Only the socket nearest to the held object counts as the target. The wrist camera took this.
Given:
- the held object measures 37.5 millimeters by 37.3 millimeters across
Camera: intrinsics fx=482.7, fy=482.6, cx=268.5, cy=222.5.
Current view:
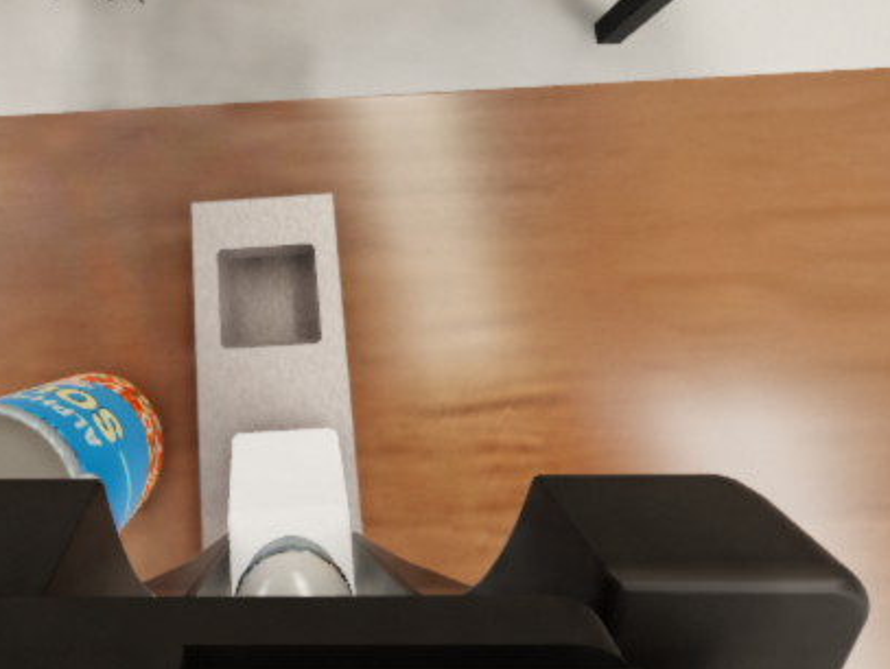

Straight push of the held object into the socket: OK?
Not yet. Tilt the held object's back end 2 degrees left and 4 degrees toward the camera, pivoting on its leading end. Move the held object 2.0 mm left and 9.4 mm away from the camera. Then guide it straight in.
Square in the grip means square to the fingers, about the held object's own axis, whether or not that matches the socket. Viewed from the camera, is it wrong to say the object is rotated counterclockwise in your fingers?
No
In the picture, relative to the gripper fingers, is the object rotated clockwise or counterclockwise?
It's rotated counterclockwise.
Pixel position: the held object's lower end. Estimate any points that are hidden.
[287, 483]
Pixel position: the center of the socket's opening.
[281, 508]
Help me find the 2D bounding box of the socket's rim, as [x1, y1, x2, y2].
[225, 448, 339, 569]
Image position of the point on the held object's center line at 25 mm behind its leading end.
[289, 518]
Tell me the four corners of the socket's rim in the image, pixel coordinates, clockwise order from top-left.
[225, 453], [330, 448], [339, 565], [230, 569]
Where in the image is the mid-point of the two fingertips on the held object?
[287, 546]
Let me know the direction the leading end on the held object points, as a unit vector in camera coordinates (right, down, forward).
[0.02, 0.11, 0.99]
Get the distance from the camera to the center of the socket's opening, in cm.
20.2 cm
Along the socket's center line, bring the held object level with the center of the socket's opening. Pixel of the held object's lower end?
[288, 480]
